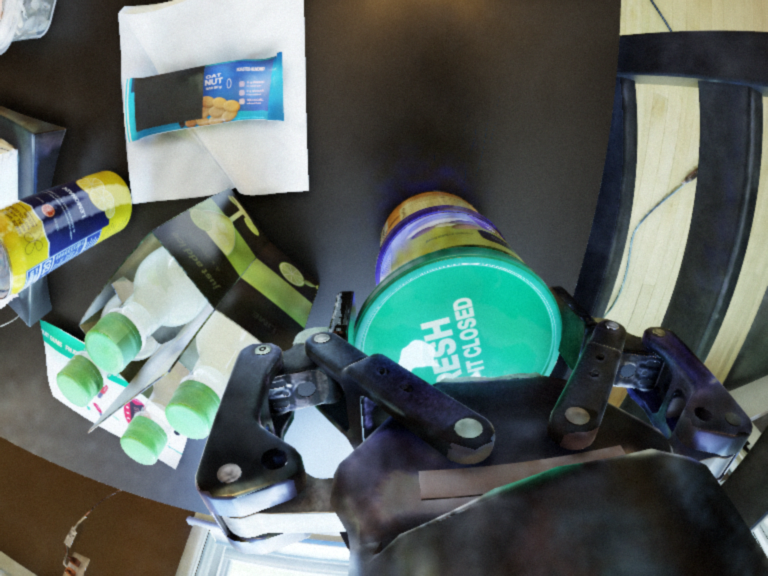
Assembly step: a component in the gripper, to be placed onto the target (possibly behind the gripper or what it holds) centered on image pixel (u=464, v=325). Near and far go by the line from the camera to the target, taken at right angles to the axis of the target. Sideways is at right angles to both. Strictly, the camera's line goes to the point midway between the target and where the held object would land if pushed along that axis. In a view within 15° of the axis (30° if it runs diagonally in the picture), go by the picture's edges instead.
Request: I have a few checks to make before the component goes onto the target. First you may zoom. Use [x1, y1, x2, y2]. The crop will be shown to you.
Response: [280, 110, 660, 490]
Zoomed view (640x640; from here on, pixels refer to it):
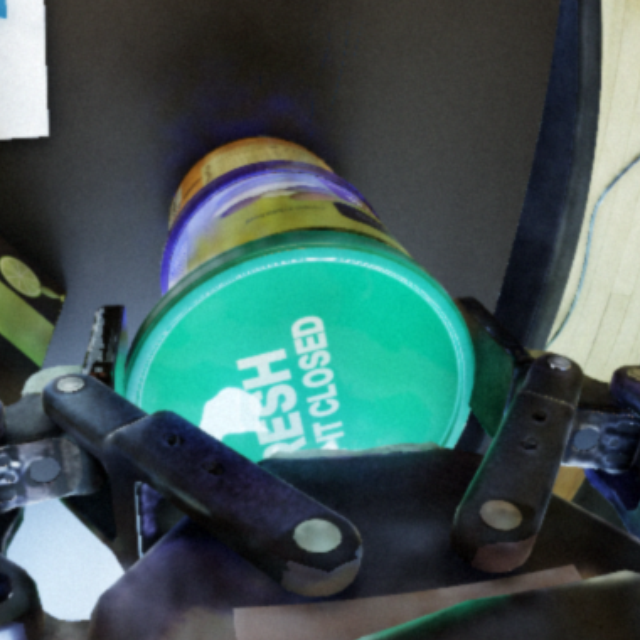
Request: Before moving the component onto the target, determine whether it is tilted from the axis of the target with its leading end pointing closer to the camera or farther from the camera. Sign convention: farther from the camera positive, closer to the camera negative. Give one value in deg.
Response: -0.4
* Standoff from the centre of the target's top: 27.1 mm
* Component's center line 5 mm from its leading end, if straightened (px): (304, 411)
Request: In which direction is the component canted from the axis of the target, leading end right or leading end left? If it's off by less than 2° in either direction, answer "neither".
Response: neither
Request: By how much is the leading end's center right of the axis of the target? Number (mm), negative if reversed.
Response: -5.3
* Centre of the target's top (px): (310, 363)
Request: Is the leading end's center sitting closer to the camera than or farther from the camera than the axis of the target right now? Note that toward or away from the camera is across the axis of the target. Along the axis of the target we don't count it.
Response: Closer
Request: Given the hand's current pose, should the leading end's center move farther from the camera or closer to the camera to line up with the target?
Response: Farther
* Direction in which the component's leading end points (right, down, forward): [0.00, -0.43, 0.90]
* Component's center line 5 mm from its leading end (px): (304, 412)
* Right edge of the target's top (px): (443, 318)
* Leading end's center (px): (300, 400)
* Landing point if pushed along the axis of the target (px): (285, 346)
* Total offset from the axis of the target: 9.5 mm
